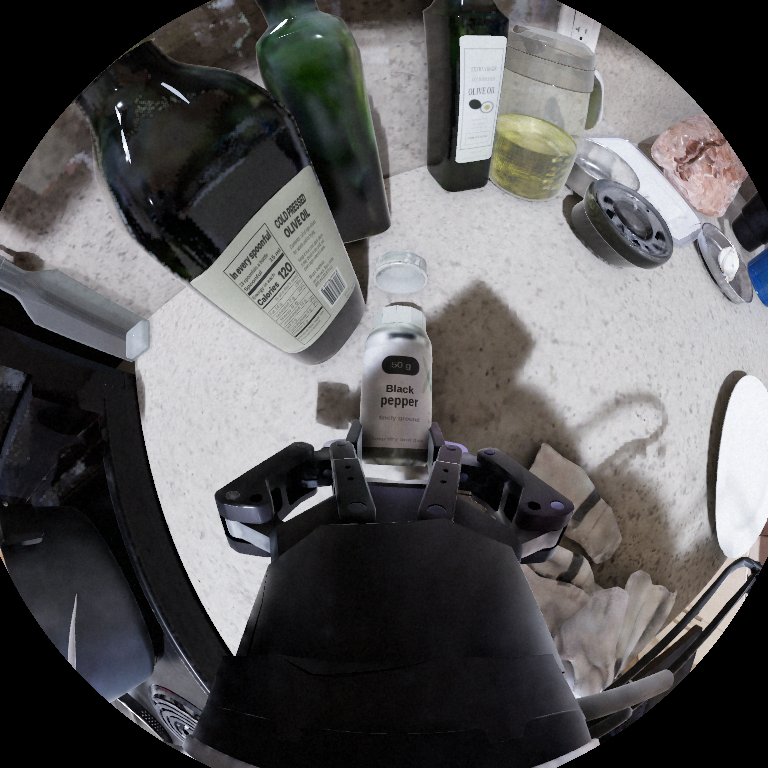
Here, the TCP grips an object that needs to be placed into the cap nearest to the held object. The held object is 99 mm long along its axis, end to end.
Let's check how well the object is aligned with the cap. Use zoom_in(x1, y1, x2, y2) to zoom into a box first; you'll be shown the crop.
zoom_in(220, 190, 500, 470)
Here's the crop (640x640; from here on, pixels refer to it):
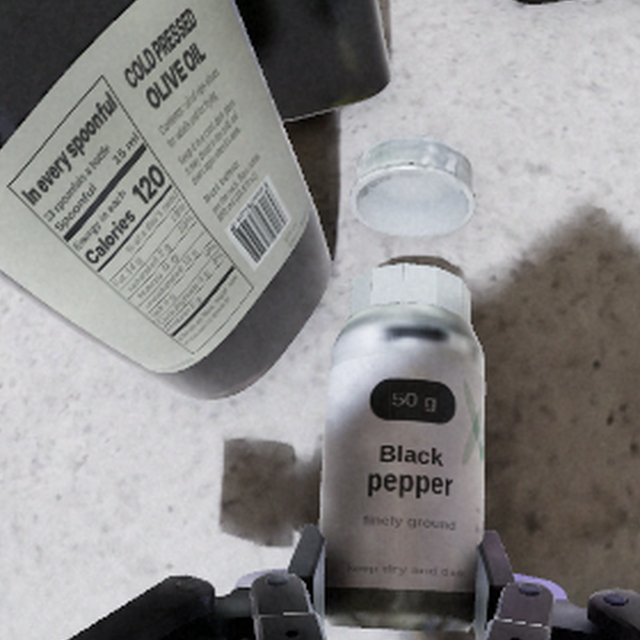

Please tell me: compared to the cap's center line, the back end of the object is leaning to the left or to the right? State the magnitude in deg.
Right, 0.4 degrees

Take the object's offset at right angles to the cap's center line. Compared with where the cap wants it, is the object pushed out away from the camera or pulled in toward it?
Pulled in

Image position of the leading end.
(409, 294)

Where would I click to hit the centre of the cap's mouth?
(412, 205)

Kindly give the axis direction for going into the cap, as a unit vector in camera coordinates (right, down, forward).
[0.05, -0.97, 0.25]

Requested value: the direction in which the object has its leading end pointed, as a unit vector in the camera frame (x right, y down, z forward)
[0.05, -0.96, 0.26]

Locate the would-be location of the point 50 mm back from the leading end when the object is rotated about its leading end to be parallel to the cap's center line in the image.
(403, 453)
